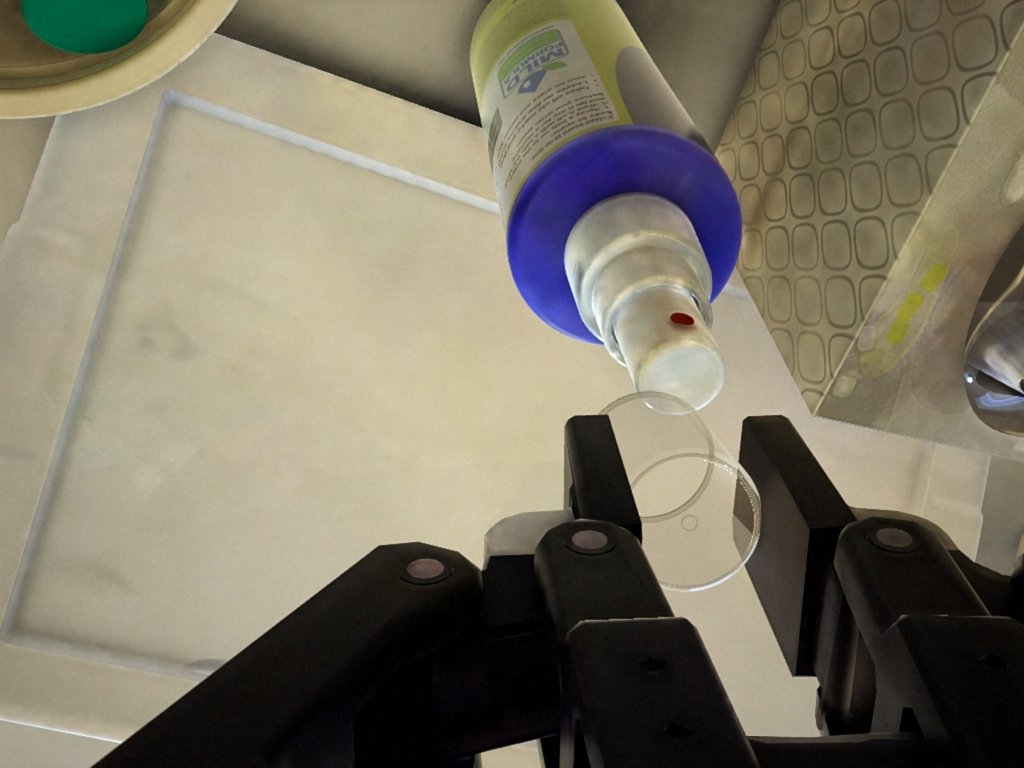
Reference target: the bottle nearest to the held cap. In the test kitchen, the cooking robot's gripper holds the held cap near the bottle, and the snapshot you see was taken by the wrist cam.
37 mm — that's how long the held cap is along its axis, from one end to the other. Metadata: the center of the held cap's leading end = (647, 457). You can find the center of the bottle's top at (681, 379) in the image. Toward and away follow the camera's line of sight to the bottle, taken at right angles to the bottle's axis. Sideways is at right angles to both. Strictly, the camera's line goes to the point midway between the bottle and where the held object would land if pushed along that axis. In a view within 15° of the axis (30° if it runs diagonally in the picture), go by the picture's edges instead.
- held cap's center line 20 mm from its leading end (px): (668, 489)
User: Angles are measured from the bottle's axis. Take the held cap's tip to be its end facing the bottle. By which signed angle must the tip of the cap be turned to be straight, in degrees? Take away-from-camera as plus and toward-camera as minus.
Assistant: -22°
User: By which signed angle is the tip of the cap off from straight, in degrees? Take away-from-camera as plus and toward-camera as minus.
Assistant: +22°
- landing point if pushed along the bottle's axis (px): (637, 426)
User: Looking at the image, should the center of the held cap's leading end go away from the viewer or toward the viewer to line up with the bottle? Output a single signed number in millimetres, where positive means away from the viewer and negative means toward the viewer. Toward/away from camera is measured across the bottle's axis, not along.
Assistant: -6.4
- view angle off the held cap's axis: 17°
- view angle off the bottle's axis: 36°
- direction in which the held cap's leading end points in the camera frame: [-0.04, -0.19, 0.98]
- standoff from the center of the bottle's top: 9.3 mm
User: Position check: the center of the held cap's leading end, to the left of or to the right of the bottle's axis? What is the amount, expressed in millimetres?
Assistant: 10.0 mm left
